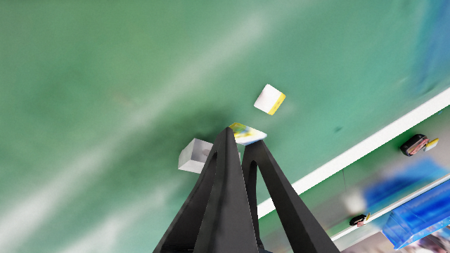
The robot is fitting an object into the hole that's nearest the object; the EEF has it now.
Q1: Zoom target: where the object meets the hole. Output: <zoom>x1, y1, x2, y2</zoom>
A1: <zoom>170, 90, 270, 190</zoom>
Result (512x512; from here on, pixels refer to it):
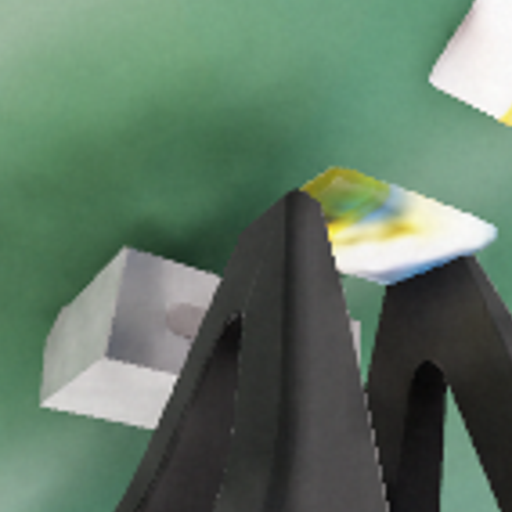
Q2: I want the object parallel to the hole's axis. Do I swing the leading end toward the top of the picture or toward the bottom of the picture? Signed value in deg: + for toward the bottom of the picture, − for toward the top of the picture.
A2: 2.8
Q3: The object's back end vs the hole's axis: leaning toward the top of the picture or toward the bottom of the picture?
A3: down
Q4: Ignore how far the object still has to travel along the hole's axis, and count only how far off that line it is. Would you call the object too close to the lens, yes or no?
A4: No
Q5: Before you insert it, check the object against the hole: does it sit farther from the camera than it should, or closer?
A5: Farther
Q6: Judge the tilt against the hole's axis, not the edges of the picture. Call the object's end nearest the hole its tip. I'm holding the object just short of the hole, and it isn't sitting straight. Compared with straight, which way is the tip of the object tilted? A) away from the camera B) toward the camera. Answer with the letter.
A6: A
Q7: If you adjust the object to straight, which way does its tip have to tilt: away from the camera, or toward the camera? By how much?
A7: Toward the camera, 5.4 degrees
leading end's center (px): (321, 257)
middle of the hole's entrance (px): (241, 336)
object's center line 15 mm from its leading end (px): (386, 222)
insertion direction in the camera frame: [-0.53, 0.44, 0.73]
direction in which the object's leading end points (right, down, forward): [-0.49, 0.37, 0.79]
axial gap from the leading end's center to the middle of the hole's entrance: 20 mm
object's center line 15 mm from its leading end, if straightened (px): (390, 213)
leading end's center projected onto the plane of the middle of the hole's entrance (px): (249, 302)
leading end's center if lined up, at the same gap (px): (314, 294)
